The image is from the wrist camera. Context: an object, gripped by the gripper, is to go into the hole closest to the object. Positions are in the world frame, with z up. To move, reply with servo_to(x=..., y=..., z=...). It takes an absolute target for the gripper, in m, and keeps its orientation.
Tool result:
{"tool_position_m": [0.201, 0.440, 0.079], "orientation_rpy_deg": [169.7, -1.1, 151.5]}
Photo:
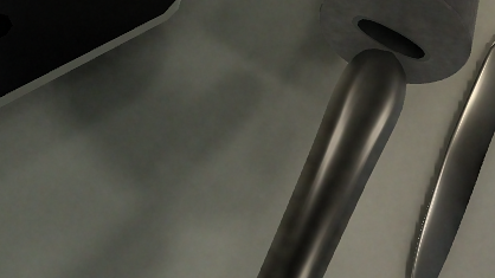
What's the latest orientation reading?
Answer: [169.7, -1.1, 151.5]
